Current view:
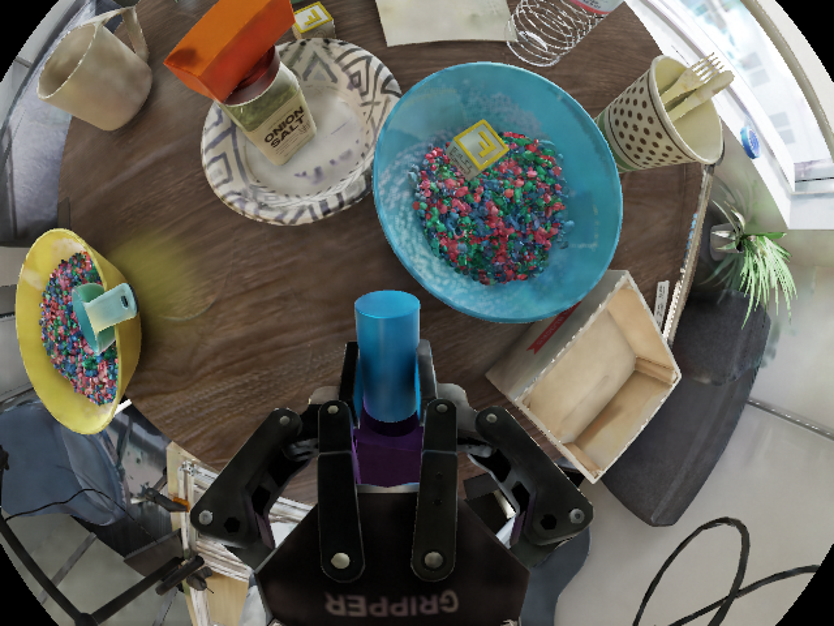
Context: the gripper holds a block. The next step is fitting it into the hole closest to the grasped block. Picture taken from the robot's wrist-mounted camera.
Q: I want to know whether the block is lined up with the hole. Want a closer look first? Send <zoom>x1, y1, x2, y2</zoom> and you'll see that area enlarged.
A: <zoom>270, 260, 490, 480</zoom>
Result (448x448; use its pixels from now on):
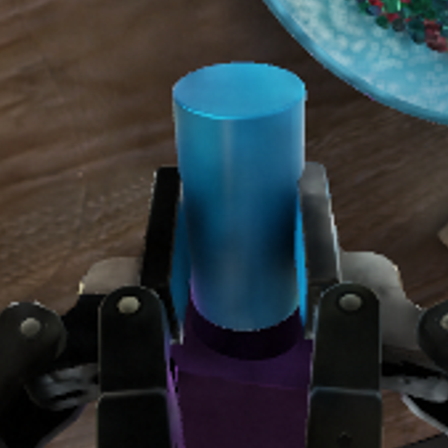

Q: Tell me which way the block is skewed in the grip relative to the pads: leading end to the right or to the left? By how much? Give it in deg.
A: Right, 0.2°

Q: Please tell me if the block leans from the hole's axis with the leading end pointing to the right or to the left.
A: Right

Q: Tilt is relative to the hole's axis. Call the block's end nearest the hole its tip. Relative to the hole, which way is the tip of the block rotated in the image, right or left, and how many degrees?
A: Right, 8.7 degrees

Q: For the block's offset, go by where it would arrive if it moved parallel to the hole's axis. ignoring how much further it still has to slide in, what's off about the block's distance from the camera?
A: it's too close

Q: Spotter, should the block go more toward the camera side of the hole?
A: No

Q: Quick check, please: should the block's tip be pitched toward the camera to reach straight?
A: Yes

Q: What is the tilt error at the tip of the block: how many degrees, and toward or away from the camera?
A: 5.1° away from the camera

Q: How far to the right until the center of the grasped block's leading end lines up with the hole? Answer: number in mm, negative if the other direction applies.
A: 0.9
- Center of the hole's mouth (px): [245, 322]
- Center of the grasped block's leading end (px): [247, 293]
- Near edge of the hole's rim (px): [239, 359]
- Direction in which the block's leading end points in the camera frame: [-0.01, 0.90, 0.44]
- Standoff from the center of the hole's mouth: 15.8 mm
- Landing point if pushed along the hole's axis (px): [240, 337]
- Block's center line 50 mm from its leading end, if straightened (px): [275, 121]
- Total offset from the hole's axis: 6.9 mm
